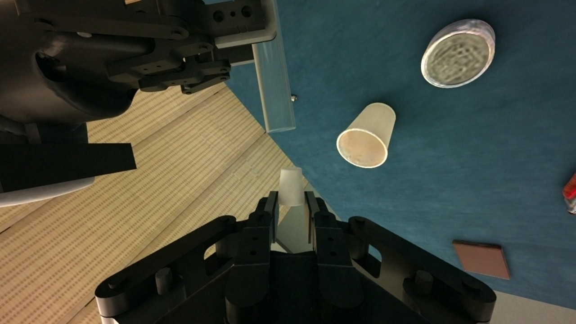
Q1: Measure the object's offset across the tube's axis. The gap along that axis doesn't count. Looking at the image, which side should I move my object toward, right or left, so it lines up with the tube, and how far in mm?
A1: Left, 2.9 mm

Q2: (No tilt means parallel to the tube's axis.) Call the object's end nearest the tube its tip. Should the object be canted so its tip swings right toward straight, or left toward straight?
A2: Left

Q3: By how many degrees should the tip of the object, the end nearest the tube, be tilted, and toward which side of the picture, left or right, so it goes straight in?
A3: 9.6° to the left
